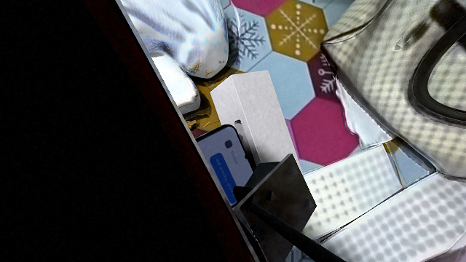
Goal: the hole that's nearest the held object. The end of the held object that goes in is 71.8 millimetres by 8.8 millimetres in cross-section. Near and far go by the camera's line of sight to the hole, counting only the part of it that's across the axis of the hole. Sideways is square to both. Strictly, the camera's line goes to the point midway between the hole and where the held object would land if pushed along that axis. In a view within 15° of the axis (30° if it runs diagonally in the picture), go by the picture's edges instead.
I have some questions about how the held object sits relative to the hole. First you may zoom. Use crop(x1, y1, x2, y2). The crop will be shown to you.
crop(170, 60, 310, 200)
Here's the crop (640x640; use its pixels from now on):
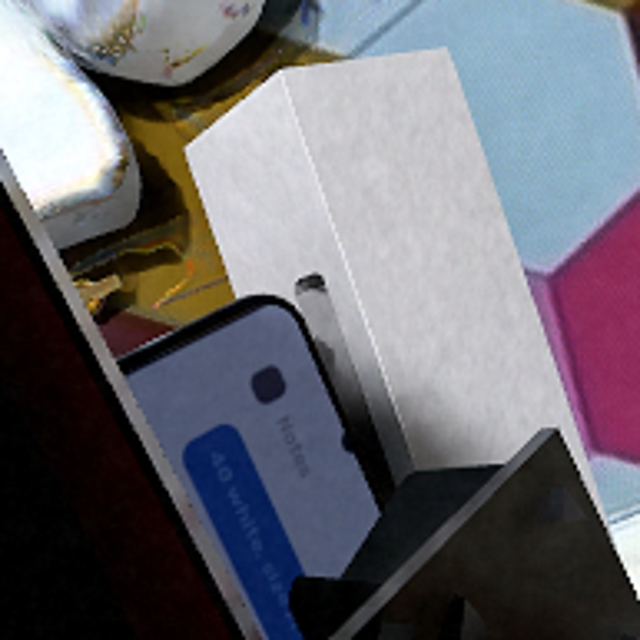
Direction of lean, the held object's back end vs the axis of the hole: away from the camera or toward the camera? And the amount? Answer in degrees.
Away, 15°
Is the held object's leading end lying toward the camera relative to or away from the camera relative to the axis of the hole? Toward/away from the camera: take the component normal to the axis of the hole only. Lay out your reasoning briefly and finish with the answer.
Leading end at (350, 435), hole at (361, 438)
Gap along the axis ≈ 6.3 mm
Pushed straight in, it lands at (372, 424)
Its miss has a component of 16.6 px toward the camera
Scale that way ≈ 2.74 px/mm
Offset = 16.6 / 2.74 = 6.1 mm
So: Toward
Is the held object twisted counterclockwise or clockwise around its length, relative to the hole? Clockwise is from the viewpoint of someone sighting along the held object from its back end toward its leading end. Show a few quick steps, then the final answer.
Across its leading end, its midline runs from (292, 299) to (405, 561)
Matched to the hole, that would run from (286, 300) to (412, 565)
So it's rolled about 6° clockwise
So: Clockwise
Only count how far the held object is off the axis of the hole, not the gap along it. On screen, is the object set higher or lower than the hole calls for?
higher
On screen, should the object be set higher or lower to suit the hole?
lower
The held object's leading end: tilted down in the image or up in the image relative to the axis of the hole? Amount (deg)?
Up, 3°
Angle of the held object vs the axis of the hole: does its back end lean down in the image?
Yes
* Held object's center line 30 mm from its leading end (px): (226, 508)
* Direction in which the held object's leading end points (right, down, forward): [0.84, -0.43, 0.34]
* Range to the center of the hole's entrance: 17.1 cm
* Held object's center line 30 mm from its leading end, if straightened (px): (233, 494)
